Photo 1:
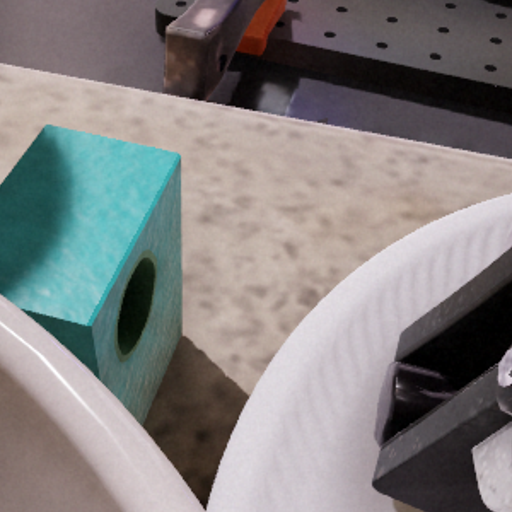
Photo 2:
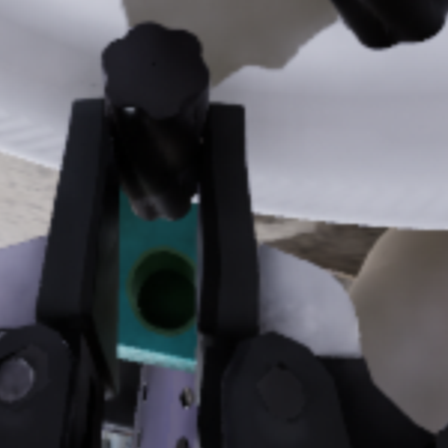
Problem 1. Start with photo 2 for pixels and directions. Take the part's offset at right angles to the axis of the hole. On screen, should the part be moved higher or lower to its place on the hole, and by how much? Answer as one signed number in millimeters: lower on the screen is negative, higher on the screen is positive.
-10 mm
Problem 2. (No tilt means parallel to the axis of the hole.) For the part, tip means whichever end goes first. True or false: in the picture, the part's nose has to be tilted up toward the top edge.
True
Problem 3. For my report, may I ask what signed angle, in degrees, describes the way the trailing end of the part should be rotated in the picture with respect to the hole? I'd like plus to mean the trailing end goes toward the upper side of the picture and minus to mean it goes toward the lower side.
-2°
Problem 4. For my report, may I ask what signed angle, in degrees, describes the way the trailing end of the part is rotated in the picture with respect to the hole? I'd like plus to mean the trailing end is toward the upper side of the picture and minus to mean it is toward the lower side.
+2°
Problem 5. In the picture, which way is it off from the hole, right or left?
right
